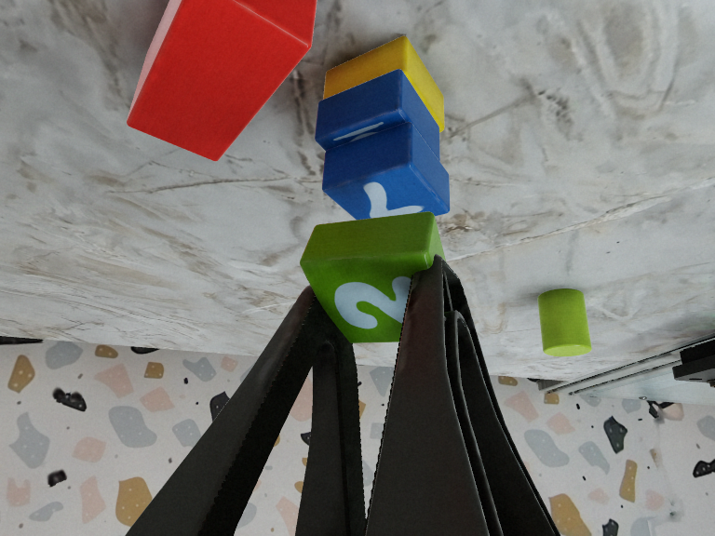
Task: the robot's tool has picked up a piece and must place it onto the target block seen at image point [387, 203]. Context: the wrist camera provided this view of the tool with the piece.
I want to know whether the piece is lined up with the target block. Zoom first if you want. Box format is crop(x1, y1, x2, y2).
crop(190, 0, 620, 430)
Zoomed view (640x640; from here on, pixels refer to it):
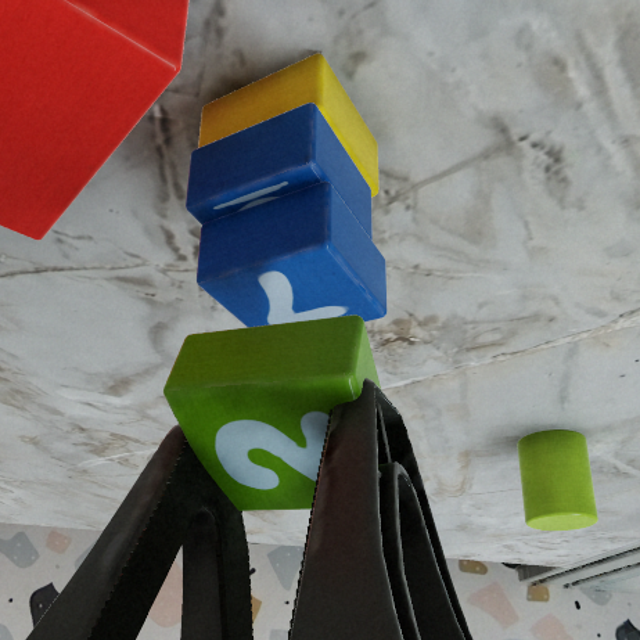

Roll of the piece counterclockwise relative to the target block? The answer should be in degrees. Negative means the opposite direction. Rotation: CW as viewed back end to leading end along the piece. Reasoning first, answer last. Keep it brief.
Across its leading end, its midline runs from (213, 397) to (381, 382)
Matched to the target block, that would run from (220, 408) to (376, 369)
So it's rolled about 11° clockwise
So: -11

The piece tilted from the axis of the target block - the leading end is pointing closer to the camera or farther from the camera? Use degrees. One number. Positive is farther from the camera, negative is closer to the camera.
+22

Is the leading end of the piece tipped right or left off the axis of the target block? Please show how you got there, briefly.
Leading end at (294, 390)
10 mm back along its center line: (283, 434)
If it were straight, that would be at (292, 447)
The difference has a component of 9.6 px left
At about 6.42 px/mm, that's 9.6 / 6.42 = 1.5 mm
Its back end leans asin(1.5 / 10) = 9° that way, so its leading end points right
So: Right

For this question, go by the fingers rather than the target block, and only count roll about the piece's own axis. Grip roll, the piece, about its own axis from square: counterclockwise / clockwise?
Clockwise

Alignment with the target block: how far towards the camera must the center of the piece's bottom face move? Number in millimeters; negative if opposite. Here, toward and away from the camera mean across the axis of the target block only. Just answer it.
-12.7

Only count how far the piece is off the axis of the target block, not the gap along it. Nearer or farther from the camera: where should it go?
farther

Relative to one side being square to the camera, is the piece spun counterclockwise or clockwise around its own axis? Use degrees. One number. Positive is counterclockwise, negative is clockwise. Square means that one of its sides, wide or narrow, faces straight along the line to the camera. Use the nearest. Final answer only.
+25
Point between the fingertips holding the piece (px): (286, 416)
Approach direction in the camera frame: [0.05, -0.91, 0.40]
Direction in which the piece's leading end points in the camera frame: [0.21, -0.69, 0.69]
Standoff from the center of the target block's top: 24.4 mm
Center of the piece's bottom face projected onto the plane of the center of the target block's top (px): (297, 264)
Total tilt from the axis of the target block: 23°
